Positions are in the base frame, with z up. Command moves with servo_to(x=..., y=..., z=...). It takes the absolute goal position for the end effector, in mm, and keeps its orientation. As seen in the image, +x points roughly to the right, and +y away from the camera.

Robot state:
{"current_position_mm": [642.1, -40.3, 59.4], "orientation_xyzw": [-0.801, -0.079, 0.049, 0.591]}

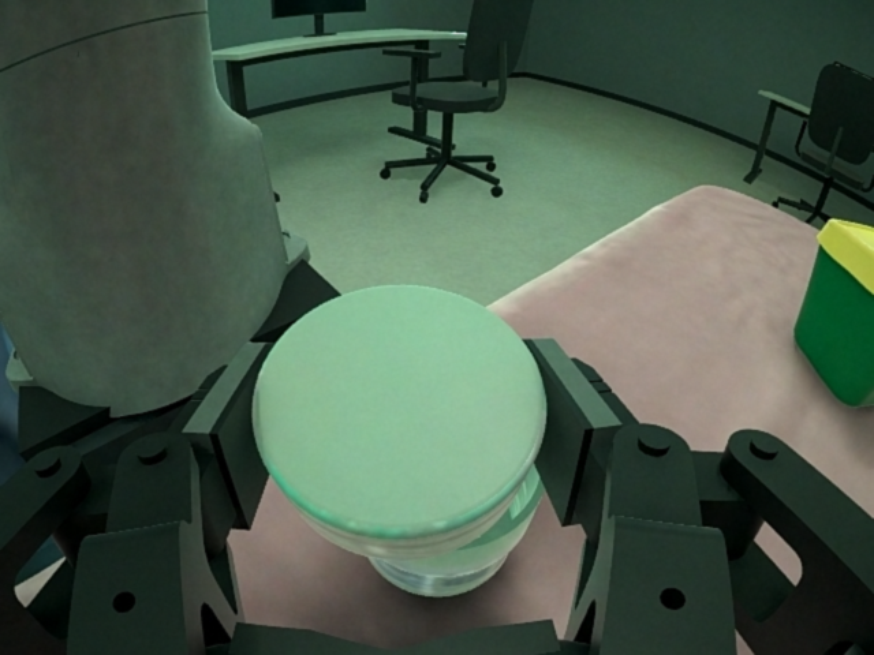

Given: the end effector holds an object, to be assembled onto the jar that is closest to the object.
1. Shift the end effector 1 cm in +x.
servo_to(x=652.1, y=-40.3, z=59.4)
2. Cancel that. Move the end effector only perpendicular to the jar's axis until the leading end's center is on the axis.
servo_to(x=651.2, y=-37.2, z=59.4)
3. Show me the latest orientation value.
[-0.801, -0.079, 0.049, 0.591]
